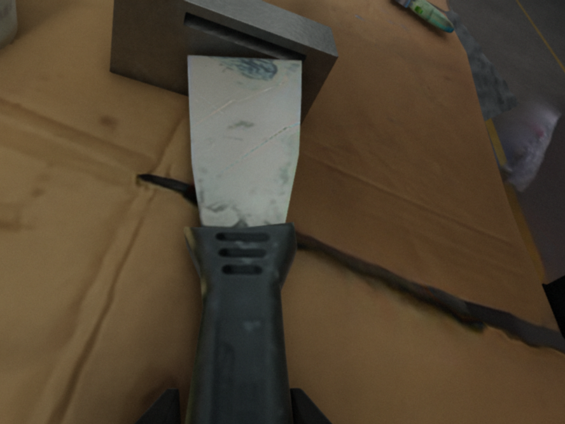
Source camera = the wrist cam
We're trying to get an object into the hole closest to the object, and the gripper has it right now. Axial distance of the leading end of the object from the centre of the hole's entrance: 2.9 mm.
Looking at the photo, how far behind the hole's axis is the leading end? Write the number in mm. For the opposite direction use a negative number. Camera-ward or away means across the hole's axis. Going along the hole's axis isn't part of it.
6.4
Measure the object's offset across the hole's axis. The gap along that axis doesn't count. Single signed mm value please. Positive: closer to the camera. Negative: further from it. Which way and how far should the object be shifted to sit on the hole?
6.4
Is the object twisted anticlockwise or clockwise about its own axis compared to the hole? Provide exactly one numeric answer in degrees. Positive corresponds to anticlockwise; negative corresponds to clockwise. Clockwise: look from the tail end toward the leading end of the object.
17
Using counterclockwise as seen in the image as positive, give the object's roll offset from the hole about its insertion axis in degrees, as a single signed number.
17
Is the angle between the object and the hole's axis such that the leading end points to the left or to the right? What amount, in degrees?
0°
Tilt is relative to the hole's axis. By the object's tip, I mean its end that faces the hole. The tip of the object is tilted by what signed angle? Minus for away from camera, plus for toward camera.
+3°
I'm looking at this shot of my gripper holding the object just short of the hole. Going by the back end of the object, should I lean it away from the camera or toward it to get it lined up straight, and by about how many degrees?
Toward the camera, 3°
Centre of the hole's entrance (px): (247, 40)
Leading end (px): (244, 58)
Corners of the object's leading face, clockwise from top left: (187, 54), (301, 59), (301, 62), (187, 57)
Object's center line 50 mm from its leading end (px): (243, 136)
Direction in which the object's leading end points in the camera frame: [-0.01, -0.84, 0.55]
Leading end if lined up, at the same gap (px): (247, 44)
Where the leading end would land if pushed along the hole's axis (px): (244, 55)
